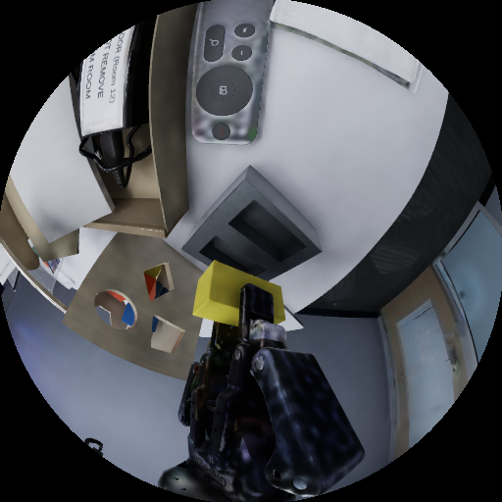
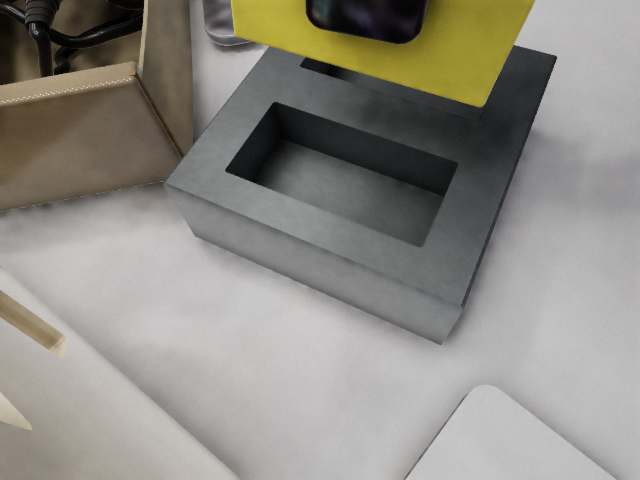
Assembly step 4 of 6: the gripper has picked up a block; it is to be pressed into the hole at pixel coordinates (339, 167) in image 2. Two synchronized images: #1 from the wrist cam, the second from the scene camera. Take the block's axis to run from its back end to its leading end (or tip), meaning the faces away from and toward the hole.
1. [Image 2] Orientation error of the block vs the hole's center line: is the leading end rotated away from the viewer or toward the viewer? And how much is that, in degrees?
toward, 2°
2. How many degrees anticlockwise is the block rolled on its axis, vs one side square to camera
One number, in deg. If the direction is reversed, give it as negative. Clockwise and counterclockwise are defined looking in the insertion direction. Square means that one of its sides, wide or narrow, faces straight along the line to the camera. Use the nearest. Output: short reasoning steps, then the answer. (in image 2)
Across its leading end, its midline runs from (257, 3) to (492, 69)
Square to the camera, that would run from (251, 15) to (493, 55)
So it's rolled about 10° clockwise
Answer: -10
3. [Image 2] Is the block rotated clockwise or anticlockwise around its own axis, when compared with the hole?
anticlockwise
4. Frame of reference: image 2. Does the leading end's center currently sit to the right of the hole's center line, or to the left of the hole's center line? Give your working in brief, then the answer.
Leading end at (371, 35), hole at (339, 167)
Gap along the axis ≈ 31.2 mm
Pushed straight in, it lands at (367, 126)
Its miss has a component of 27.2 px to the right
Scale that way ≈ 3.47 px/mm
Offset = 27.2 / 3.47 = 7.8 mm
Answer: right
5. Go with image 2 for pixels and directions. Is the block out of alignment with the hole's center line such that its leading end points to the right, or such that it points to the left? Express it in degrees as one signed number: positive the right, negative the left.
-7
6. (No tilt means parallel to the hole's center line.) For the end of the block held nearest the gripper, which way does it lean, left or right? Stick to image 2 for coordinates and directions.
right
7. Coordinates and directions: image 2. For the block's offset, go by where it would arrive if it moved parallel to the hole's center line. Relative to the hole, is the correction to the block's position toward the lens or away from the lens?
Toward the lens
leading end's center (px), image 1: (240, 283)
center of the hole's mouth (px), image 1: (232, 261)
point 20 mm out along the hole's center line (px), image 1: (229, 279)
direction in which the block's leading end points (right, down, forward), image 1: [-0.02, -0.72, 0.69]
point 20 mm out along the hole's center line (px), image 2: (338, 116)
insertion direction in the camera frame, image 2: [0.06, 0.47, 0.88]
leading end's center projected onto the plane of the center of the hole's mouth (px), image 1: (245, 253)
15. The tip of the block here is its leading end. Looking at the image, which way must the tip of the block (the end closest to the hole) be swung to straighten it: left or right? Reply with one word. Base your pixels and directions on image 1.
right
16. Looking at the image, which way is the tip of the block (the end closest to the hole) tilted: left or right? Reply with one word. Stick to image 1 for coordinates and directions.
left
